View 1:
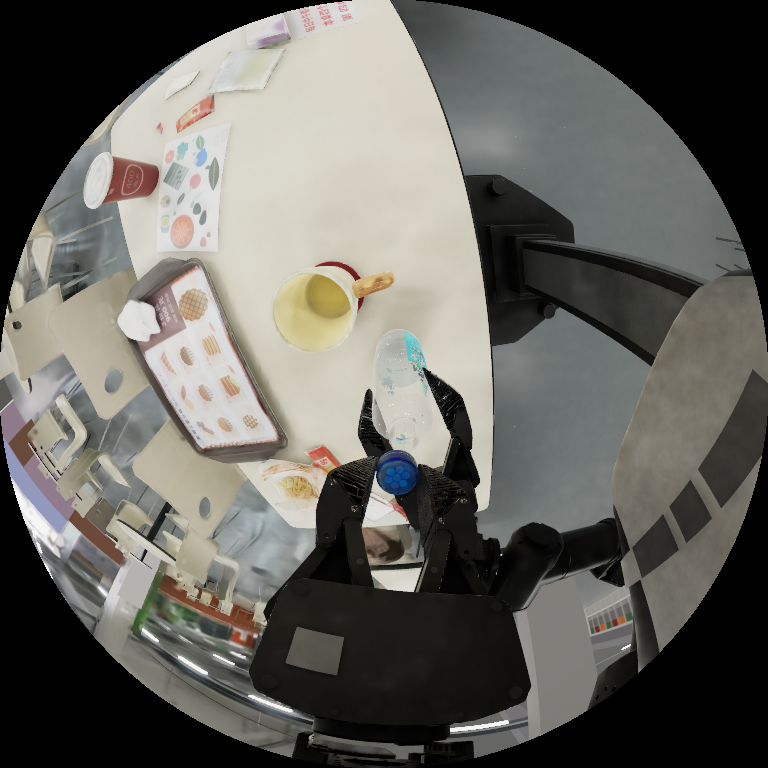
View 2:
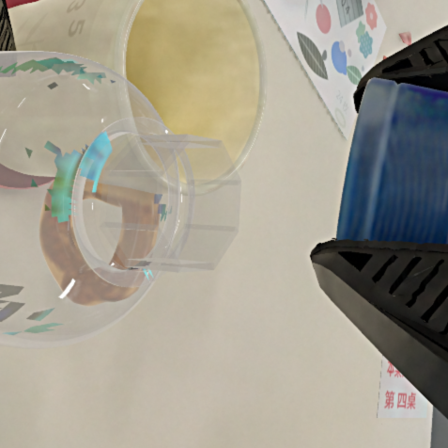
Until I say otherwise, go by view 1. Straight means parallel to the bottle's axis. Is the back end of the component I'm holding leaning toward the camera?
Yes.
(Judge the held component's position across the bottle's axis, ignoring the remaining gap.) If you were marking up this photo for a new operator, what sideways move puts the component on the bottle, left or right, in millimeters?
Right, 6.7 mm
